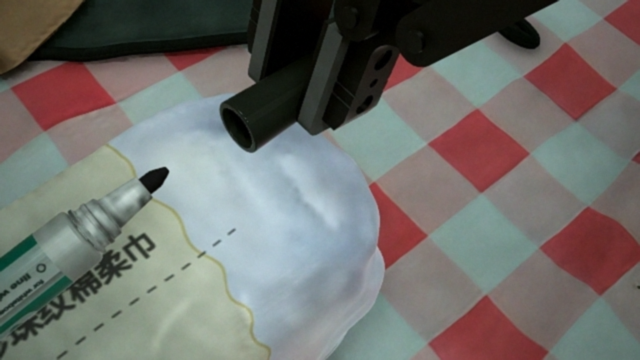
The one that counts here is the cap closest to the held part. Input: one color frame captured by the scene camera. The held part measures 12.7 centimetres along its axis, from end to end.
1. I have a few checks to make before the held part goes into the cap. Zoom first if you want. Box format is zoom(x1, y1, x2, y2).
zoom(20, 0, 300, 280)
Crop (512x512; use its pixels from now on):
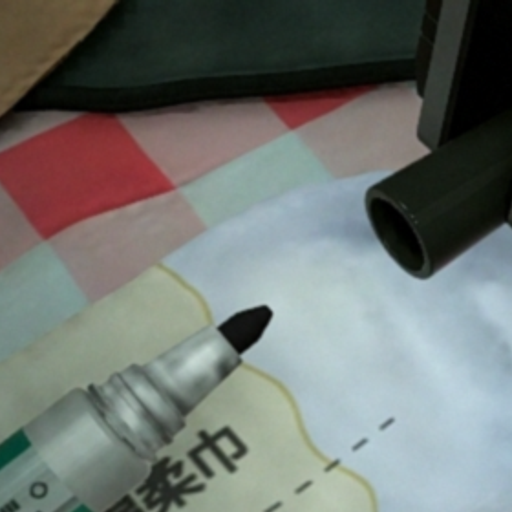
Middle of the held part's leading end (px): (269, 309)
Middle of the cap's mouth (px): (397, 234)
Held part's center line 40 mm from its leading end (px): (34, 492)
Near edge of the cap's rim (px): (410, 226)
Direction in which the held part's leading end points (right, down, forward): [0.74, -0.63, 0.24]
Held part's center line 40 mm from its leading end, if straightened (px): (15, 473)
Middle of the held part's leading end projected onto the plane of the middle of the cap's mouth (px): (396, 227)

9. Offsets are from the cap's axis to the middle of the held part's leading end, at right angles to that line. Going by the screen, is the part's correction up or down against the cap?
The correction is down on the screen.

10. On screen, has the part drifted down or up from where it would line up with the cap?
Up

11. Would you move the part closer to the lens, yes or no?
No

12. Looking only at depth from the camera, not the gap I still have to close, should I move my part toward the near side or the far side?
Toward the far side.

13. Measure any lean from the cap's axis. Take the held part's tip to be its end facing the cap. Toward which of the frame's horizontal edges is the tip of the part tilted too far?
Toward the top edge

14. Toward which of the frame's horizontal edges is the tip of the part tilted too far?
Toward the top edge

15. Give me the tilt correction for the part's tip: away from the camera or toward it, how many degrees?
Away from the camera, 10°

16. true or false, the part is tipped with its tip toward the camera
true
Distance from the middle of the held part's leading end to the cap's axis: 2 mm
